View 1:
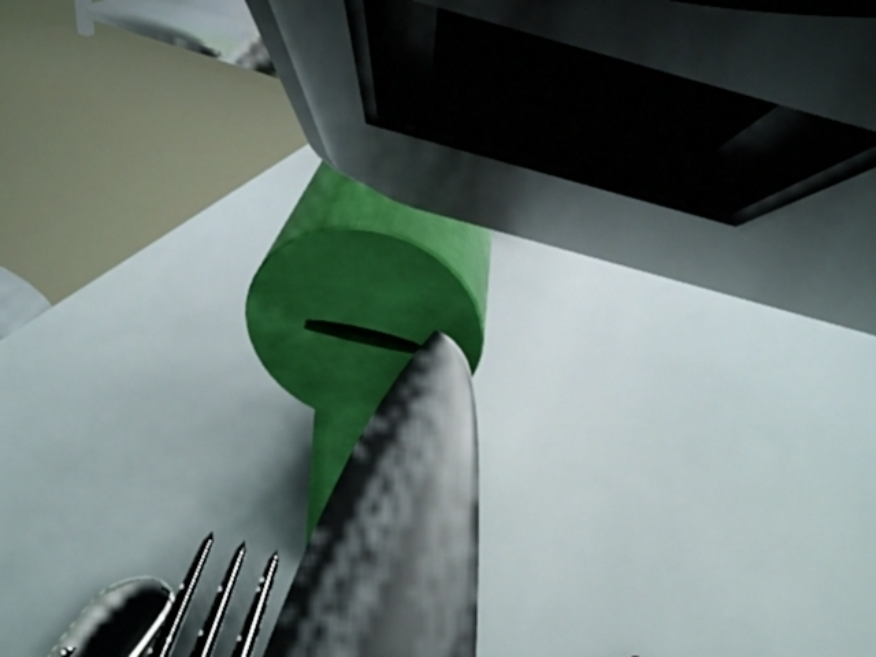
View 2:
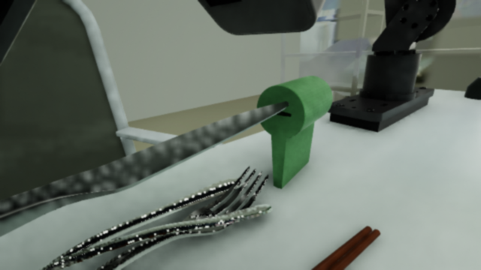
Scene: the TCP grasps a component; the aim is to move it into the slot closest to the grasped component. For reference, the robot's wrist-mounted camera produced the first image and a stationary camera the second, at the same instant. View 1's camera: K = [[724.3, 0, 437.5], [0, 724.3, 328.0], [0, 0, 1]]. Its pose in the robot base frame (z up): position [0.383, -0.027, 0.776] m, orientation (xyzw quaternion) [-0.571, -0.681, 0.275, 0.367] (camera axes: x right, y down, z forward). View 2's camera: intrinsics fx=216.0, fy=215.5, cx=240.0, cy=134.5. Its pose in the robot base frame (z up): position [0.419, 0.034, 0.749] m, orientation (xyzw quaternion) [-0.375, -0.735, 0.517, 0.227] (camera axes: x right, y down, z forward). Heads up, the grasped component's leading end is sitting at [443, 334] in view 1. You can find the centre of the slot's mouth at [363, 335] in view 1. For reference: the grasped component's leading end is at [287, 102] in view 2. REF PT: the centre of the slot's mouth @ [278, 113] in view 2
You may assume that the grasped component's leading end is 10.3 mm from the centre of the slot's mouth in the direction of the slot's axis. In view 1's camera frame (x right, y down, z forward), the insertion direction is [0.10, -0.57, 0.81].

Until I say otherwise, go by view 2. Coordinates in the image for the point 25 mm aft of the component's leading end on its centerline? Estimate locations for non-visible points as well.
[262, 112]
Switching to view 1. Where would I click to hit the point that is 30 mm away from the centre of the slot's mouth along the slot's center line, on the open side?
[316, 485]
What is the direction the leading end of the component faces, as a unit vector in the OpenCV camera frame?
[0.12, -0.58, 0.81]
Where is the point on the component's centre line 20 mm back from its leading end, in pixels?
[421, 442]
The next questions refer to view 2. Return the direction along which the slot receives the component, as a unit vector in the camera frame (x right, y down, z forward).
[0.63, -0.31, 0.71]
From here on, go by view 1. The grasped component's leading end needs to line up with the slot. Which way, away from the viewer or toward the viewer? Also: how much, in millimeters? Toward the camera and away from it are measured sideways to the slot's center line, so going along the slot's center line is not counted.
away, 11.1 mm
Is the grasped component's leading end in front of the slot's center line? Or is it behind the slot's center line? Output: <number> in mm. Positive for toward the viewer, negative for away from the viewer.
+11.1
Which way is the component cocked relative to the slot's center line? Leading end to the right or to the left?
right
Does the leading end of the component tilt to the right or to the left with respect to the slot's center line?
right
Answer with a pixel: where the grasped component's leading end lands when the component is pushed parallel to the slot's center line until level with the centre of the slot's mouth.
[449, 292]
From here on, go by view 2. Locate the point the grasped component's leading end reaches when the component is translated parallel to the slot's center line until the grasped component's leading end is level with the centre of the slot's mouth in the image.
[295, 98]
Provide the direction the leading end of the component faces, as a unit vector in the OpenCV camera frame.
[0.65, -0.32, 0.69]
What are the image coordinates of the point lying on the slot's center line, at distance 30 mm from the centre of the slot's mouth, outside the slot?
[252, 126]
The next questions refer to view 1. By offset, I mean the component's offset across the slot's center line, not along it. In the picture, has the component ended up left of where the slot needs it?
No
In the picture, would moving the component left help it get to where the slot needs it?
Yes
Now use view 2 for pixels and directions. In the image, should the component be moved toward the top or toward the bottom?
Bottom
